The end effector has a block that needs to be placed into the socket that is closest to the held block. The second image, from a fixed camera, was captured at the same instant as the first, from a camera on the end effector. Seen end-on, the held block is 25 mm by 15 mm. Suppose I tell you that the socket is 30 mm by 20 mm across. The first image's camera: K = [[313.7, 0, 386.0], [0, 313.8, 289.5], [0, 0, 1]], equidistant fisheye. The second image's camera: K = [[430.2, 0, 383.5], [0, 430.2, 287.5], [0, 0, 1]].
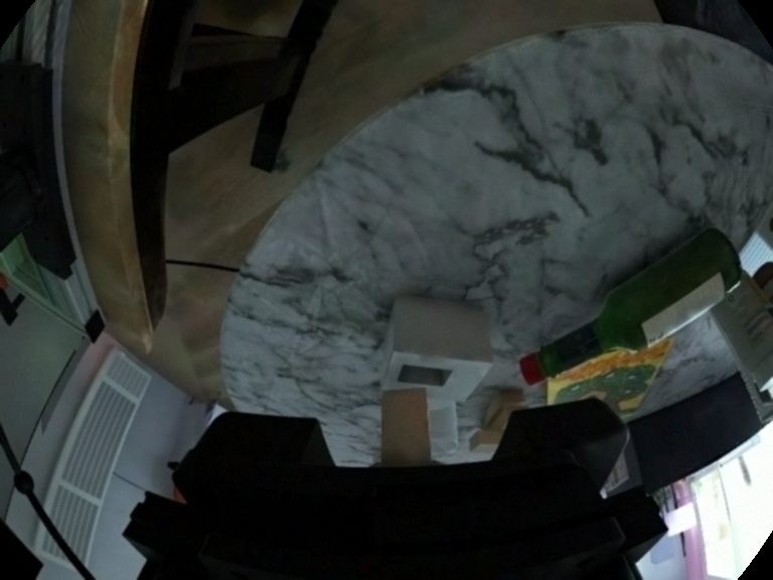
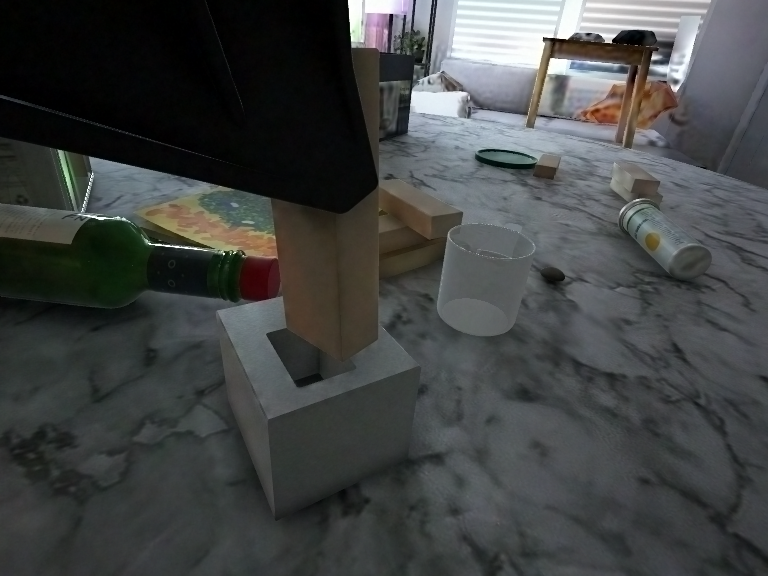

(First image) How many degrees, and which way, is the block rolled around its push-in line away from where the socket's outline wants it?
18° counterclockwise.

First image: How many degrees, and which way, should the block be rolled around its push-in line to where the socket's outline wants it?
18° clockwise.

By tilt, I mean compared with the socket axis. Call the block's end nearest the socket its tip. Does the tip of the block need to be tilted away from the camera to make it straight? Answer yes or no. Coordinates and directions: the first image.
no

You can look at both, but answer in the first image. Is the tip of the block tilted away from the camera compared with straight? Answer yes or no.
yes

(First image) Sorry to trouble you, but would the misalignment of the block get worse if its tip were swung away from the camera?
Yes

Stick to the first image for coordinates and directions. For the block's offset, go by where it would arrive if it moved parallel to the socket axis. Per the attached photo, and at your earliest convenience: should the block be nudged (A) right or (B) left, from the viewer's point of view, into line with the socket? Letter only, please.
A

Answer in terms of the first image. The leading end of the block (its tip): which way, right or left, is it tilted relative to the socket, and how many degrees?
Left, 3°

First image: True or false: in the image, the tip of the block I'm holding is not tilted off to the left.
False

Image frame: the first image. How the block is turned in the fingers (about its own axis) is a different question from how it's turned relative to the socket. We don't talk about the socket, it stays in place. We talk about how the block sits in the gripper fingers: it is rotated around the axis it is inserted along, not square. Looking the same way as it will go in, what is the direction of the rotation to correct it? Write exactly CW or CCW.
CW

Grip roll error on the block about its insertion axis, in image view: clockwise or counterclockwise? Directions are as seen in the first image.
counterclockwise
